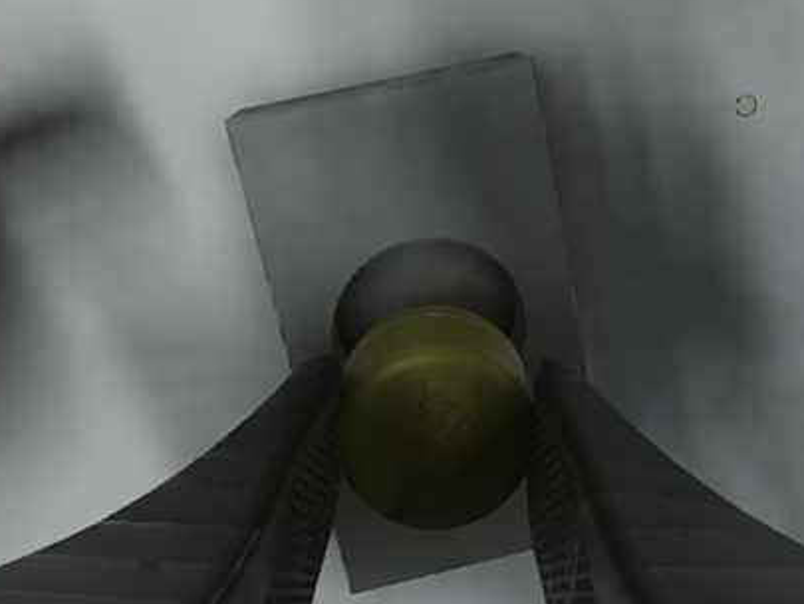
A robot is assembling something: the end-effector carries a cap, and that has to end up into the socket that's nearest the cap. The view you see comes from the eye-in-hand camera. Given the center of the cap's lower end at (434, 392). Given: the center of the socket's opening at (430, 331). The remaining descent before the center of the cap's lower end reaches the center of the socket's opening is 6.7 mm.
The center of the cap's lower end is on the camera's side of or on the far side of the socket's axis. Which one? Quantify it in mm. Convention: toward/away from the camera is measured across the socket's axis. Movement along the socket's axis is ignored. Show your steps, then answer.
Leading end at (434, 392), socket at (430, 331)
Gap along the axis ≈ 6.7 mm
Pushed straight in, it lands at (431, 374)
Its miss has a component of 41.9 px away from the camera
Scale that way ≈ 5.24 px/mm
Offset = 41.9 / 5.24 = 8.0 mm
Final answer: Far side, 8.0 mm

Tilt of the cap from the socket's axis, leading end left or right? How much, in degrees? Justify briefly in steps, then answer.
Leading end at (434, 392)
10 mm back along its center line: (435, 421)
If it were straight, that would be at (439, 423)
The difference has a component of 3.8 px left
At about 6.42 px/mm, that's 3.8 / 6.42 = 0.6 mm
Its back end leans asin(0.6 / 10) = 3° that way, so its leading end points right
Final answer: Right, 3 degrees

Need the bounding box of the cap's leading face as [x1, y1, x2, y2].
[341, 304, 525, 476]

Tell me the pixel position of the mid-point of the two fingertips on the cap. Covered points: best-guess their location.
(435, 407)

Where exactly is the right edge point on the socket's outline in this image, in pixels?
(525, 312)

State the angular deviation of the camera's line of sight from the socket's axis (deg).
24 degrees

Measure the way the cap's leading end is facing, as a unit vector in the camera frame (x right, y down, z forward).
[-0.04, -0.18, 0.98]

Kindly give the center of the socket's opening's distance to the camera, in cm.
13.5 cm
